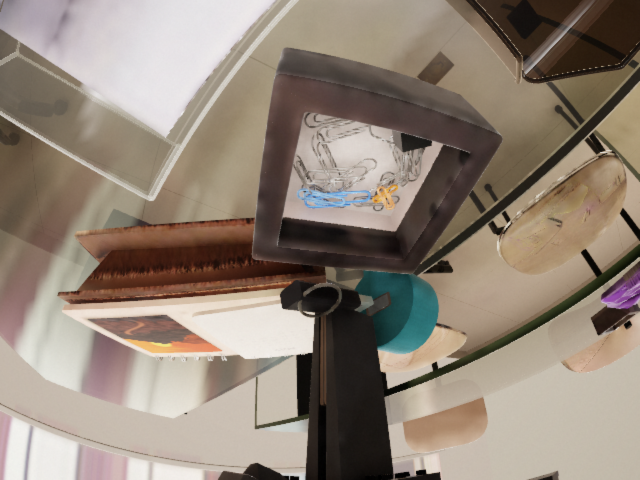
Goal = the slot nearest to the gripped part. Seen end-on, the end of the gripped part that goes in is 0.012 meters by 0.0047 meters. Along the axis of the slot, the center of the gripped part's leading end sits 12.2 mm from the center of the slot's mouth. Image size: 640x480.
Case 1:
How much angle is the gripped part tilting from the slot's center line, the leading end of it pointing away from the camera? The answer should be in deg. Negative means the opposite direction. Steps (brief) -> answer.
If it were straight, the gripped part would be seen about 47° from end-on
It's seen about 39° from end-on
Its rear end leans 47 - 39 = 8° closer to the camera, so its leading end points farther from the camera
=> 8
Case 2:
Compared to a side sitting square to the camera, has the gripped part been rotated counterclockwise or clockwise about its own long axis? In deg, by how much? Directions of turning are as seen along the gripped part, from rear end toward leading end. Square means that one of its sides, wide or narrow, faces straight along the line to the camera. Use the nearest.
Counterclockwise, 31°
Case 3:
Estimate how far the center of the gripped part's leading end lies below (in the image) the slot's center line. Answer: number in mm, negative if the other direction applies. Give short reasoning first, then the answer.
Leading end at (364, 305), slot at (377, 304)
Gap along the axis ≈ 12.2 mm
Pushed straight in, it lands at (379, 310)
Its miss has a component of 5.3 px down in the image
Scale that way ≈ 1.86 px/mm
Offset = 5.3 / 1.86 = 2.8 mm
=> 2.8
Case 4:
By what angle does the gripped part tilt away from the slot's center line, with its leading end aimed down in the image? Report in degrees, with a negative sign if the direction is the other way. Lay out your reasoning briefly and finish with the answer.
Leading end at (364, 305)
30 mm back along its center line: (321, 299)
If it were straight, that would be at (318, 287)
The difference has a component of 10.1 px down in the image
At about 2.24 px/mm, that's 10.1 / 2.24 = 4.5 mm
Its rear end leans asin(4.5 / 30) = 9° that way, so its leading end points up in the image
=> -9
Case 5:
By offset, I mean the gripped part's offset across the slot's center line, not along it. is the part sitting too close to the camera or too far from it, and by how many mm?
too close to the camera, 3.0 mm
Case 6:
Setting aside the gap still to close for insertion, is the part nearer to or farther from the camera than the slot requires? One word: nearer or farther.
nearer
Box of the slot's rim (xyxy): [367, 293, 389, 315]
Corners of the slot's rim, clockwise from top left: (367, 304), (386, 293), (389, 304), (369, 315)
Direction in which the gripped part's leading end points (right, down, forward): [0.73, 0.23, 0.64]
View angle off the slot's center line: 45°
